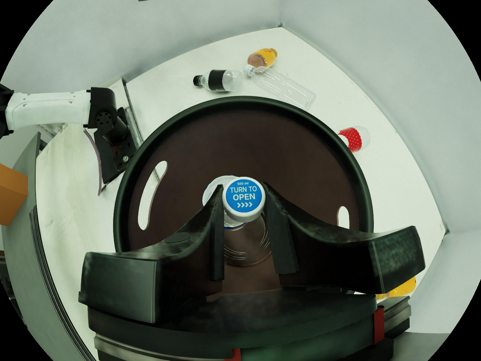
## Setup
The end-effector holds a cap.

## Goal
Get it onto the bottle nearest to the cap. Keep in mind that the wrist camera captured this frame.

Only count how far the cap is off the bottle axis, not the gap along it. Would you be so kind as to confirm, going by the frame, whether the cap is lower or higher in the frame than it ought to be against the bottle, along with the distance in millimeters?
Lower, 11.6 mm

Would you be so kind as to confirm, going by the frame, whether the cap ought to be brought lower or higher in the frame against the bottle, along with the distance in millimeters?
Higher, 11.6 mm

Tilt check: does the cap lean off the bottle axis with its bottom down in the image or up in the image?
Down

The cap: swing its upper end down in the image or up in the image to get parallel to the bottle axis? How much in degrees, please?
Down, 11°

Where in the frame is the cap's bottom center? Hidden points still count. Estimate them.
(243, 202)

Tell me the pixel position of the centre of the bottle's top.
(226, 192)

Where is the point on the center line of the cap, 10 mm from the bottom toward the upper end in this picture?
(243, 197)

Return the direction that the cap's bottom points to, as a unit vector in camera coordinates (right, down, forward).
[0.01, 0.46, 0.89]

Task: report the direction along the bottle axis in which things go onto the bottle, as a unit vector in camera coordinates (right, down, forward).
[-0.01, 0.29, 0.96]

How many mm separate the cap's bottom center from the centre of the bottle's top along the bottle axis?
Unclear from nearly end-on: about 5 to 21 mm. A look from the side would help.

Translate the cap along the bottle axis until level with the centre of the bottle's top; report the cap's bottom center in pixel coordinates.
(243, 205)

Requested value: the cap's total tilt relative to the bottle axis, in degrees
11°
